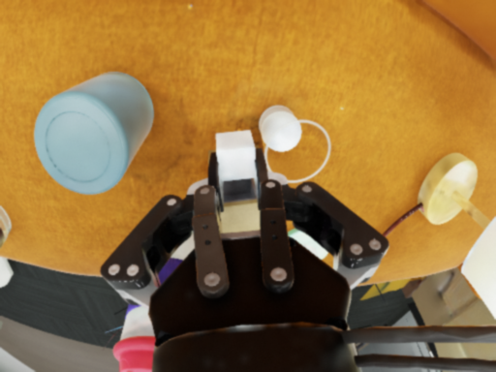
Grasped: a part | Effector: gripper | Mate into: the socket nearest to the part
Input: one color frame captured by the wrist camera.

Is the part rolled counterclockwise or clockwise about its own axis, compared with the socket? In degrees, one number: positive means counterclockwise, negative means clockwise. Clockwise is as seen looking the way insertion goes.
-1.2
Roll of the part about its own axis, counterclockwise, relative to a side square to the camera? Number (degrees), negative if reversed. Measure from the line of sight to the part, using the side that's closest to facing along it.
1.7
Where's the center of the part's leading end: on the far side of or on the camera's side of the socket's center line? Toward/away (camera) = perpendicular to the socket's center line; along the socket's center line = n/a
camera's side
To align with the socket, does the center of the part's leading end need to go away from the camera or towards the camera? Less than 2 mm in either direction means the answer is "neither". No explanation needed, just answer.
away
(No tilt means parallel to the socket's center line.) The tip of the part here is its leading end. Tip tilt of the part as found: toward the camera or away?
As found, the tip is tilted 4.5° away from the camera.
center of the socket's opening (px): [236, 189]
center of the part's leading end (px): [236, 169]
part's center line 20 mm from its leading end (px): [234, 145]
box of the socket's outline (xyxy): [219, 178, 255, 202]
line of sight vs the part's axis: 53.9 deg
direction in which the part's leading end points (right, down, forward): [0.04, 0.77, 0.64]
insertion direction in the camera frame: [0.05, 0.81, 0.58]
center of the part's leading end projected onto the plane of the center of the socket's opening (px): [238, 192]
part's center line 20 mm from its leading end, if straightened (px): [234, 144]
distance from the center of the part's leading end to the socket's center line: 4.0 mm
